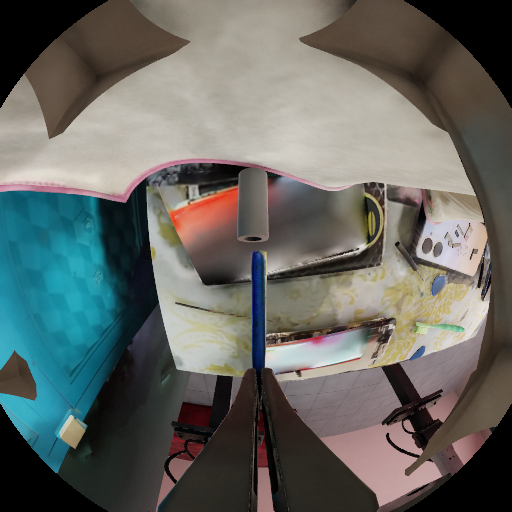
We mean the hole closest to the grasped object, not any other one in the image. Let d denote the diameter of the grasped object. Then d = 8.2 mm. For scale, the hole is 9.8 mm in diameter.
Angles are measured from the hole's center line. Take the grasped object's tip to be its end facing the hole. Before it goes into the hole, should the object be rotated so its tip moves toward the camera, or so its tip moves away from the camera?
It should be rotated so its tip moves toward the camera.
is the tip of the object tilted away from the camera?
yes
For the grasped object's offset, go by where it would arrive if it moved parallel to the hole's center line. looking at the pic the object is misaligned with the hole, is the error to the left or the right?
to the right
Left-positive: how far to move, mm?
3 mm
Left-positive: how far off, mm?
-3 mm
